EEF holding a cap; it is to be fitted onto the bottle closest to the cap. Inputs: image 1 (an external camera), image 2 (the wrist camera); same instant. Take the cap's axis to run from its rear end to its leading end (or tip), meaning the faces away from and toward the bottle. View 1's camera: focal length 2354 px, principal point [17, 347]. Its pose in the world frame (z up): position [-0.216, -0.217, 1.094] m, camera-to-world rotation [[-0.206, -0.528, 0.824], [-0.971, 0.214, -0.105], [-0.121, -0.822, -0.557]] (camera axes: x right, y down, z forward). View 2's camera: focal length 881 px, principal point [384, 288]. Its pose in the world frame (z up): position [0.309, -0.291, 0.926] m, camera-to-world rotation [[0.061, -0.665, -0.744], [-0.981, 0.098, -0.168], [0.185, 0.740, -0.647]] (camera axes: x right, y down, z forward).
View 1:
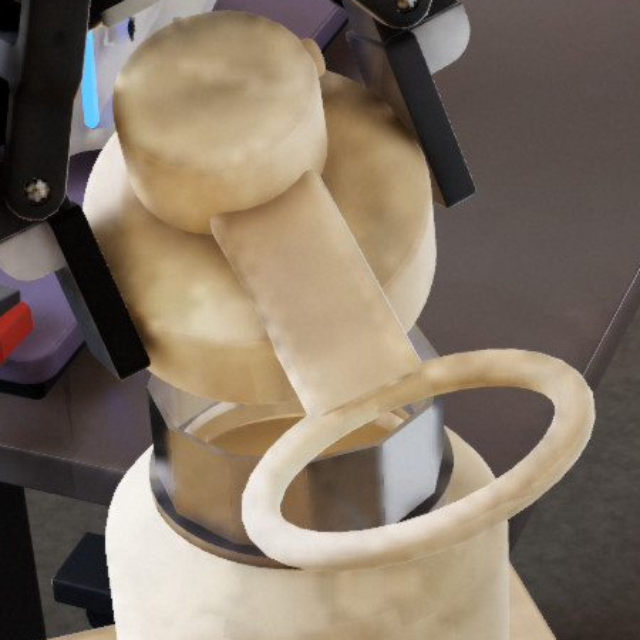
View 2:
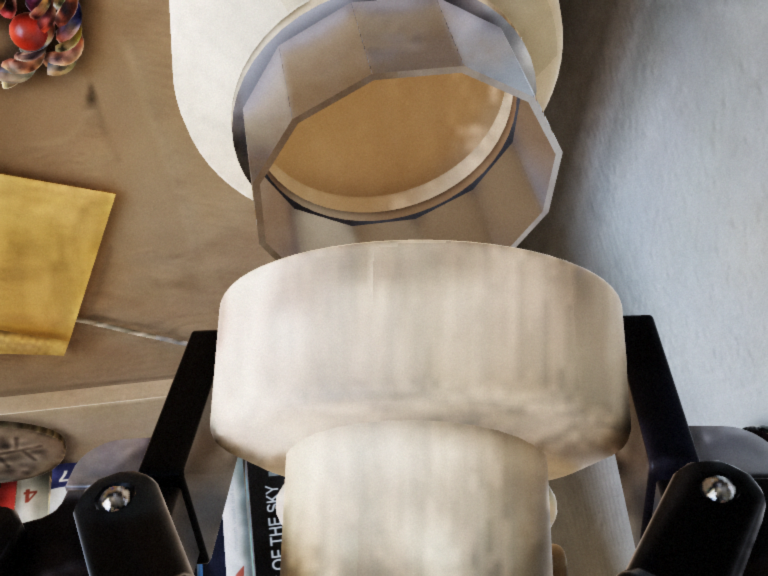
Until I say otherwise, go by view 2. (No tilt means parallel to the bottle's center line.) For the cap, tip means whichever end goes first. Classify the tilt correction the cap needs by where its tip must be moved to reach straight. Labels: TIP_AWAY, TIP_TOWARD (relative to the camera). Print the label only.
TIP_AWAY
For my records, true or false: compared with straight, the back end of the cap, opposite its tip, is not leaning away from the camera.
False
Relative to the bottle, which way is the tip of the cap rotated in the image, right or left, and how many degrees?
Right, 15.0 degrees
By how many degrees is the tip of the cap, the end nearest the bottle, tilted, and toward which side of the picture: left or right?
15.0° to the right
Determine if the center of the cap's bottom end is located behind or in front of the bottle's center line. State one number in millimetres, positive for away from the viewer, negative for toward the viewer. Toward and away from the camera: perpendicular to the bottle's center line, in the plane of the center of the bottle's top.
-1
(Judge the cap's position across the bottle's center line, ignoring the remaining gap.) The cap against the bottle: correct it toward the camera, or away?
away
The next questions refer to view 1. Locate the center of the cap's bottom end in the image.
[265, 261]
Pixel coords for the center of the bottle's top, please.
[293, 374]
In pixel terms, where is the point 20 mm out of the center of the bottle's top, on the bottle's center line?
[287, 297]
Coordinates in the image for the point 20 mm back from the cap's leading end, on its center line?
[255, 207]
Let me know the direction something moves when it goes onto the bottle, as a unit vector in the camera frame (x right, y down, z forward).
[0.12, 0.82, 0.56]
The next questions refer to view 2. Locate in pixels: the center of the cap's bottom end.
[419, 315]
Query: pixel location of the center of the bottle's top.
[408, 198]
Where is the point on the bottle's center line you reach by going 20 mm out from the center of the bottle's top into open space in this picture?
[429, 270]
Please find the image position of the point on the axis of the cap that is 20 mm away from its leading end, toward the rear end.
[419, 426]
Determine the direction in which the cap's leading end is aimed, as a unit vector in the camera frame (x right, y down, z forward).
[0.01, -0.94, 0.35]
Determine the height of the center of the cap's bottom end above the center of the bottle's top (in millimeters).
30
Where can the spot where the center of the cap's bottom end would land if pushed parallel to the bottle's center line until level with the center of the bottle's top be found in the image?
[387, 201]
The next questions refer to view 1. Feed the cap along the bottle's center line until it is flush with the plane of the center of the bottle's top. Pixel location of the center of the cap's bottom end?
[274, 379]
